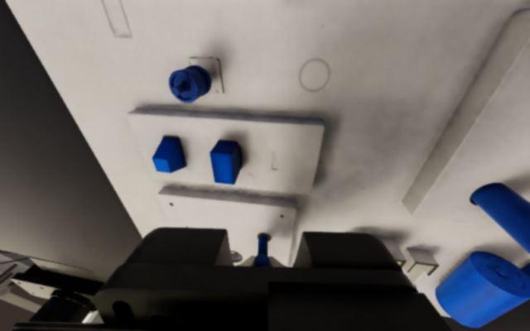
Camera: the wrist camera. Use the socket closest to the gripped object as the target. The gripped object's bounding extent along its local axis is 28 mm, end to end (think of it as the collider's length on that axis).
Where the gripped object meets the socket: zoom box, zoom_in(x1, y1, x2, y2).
zoom_in(220, 200, 320, 300)
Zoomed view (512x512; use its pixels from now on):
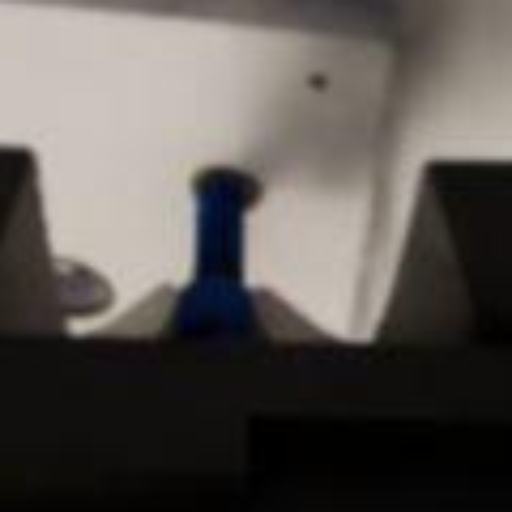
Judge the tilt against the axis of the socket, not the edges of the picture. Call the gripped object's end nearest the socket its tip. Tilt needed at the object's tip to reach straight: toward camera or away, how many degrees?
Toward, 9°
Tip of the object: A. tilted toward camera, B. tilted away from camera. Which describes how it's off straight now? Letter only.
B
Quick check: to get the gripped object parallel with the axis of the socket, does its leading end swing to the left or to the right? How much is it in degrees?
Right, 5°
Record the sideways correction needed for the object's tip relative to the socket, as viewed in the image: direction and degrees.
Right, 5°
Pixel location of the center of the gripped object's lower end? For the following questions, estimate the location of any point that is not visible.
(220,196)
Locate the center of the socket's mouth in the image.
(226,190)
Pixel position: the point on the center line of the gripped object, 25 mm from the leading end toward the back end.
(214,332)
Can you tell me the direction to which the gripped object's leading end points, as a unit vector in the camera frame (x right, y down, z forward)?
[0.03, -0.43, 0.90]
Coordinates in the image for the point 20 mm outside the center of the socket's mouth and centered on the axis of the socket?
(208,305)
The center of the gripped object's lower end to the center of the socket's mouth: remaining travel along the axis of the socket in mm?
2 mm
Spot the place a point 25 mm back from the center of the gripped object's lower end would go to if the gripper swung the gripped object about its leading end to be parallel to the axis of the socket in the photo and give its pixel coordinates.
(196,346)
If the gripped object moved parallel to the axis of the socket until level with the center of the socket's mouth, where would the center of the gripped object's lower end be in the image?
(222,188)
